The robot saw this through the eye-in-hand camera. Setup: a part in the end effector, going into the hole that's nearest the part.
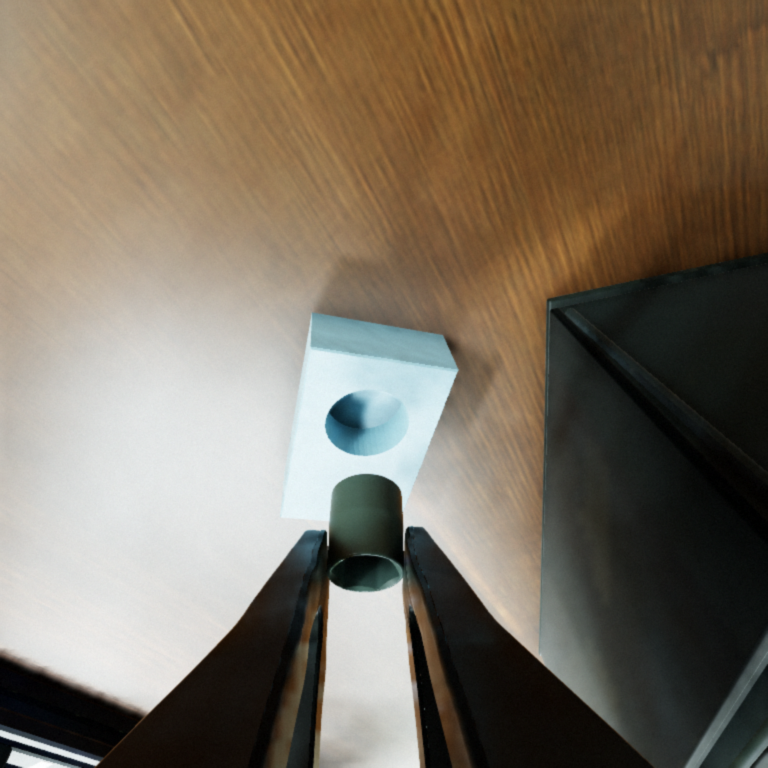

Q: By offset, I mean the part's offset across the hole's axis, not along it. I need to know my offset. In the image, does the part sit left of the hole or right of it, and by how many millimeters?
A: Left of it, 2 mm
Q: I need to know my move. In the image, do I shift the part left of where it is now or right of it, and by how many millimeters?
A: Right of it, 2 mm
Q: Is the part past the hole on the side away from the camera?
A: Yes
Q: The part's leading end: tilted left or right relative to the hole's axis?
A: Right
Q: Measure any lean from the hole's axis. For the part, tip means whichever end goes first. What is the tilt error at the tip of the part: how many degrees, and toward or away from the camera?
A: 5° toward the camera
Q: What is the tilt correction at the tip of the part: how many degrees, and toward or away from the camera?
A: 5° away from the camera
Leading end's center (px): (366, 494)
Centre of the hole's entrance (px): (367, 424)
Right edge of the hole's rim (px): (409, 419)
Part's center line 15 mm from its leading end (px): (366, 555)
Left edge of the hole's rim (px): (325, 429)
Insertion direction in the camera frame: [-0.11, -0.56, 0.82]
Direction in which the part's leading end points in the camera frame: [-0.02, -0.64, 0.77]
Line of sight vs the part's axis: 53°
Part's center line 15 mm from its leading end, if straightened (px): (372, 551)
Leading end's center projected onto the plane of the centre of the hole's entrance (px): (361, 443)
